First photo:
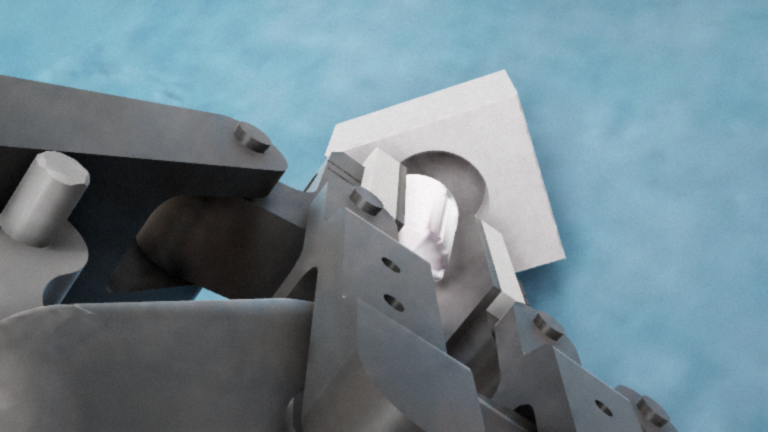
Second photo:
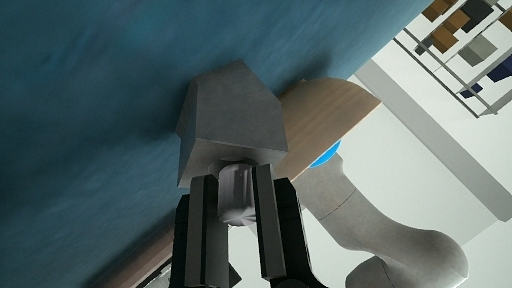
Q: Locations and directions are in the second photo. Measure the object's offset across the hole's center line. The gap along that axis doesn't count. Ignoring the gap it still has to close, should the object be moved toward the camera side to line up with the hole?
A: No

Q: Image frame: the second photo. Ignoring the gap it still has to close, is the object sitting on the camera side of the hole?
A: Yes

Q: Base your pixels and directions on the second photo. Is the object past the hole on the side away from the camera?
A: No

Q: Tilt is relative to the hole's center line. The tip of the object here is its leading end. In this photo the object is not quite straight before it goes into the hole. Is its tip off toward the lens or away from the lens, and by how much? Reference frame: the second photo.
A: Away from the lens, 10°

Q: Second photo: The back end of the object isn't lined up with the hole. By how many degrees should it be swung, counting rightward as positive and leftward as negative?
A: +3°

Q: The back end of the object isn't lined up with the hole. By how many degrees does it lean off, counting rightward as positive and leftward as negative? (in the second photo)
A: -3°

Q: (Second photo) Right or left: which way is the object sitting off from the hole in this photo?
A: right

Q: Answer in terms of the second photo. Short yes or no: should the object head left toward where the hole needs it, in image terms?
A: Yes

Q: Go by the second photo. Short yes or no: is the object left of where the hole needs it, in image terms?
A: No
